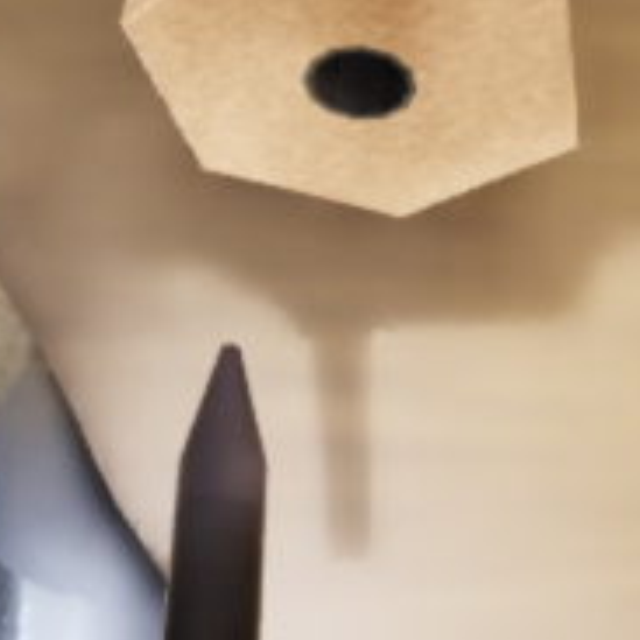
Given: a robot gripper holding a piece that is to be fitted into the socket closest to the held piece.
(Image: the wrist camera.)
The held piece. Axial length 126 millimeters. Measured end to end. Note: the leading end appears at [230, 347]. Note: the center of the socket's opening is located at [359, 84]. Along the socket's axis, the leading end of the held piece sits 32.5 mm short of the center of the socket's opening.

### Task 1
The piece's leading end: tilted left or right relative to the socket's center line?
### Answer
Left

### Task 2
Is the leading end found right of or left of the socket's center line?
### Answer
Left

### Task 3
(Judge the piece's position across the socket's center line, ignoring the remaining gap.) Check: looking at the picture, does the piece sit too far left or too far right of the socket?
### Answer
Too far left

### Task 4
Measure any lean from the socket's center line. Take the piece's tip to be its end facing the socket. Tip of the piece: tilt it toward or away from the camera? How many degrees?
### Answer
Away, 3°

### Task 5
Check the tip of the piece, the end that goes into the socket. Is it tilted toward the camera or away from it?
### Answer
Toward the camera

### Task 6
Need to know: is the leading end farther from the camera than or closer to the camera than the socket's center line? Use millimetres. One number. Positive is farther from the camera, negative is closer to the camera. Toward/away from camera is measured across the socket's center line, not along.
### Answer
5.8

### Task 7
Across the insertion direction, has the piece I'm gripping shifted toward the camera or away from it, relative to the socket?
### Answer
It has shifted away from the camera.

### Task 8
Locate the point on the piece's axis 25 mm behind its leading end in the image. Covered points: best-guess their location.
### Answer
[214, 587]

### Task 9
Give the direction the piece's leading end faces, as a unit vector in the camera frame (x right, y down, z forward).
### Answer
[0.06, -0.95, 0.30]

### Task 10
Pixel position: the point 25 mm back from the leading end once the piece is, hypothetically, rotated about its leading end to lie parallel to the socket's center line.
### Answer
[195, 582]

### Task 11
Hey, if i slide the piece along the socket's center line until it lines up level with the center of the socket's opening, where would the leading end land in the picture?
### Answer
[267, 104]
